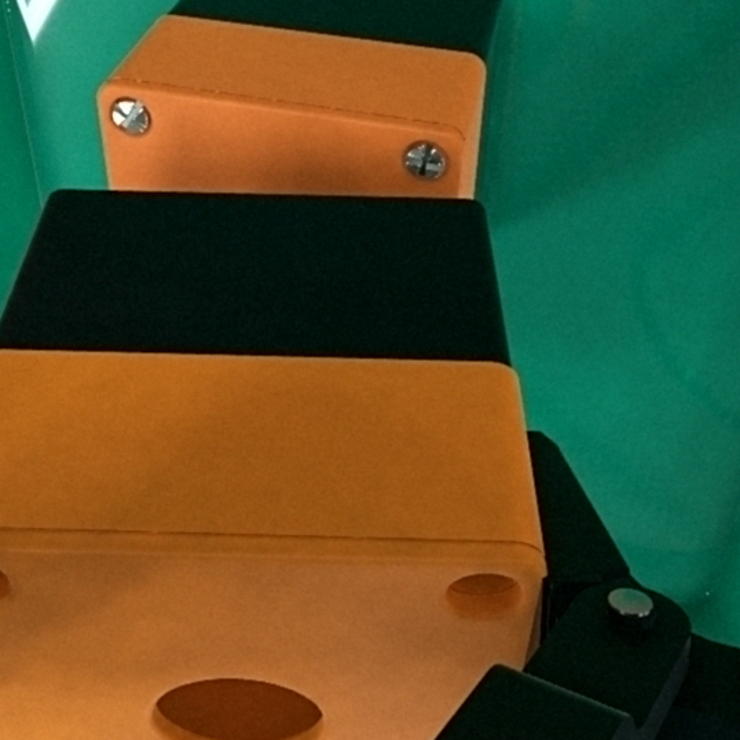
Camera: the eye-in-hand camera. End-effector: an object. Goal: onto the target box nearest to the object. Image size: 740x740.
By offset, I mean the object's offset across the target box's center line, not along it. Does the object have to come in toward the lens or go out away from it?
out
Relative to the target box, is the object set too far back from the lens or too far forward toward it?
Too far forward toward the lens, 6 mm.
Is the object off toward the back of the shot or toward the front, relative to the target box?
Toward the front
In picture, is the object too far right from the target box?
Yes
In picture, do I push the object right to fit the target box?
No
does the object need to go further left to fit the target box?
yes
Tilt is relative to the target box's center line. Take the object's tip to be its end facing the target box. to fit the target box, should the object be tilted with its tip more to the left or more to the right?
right
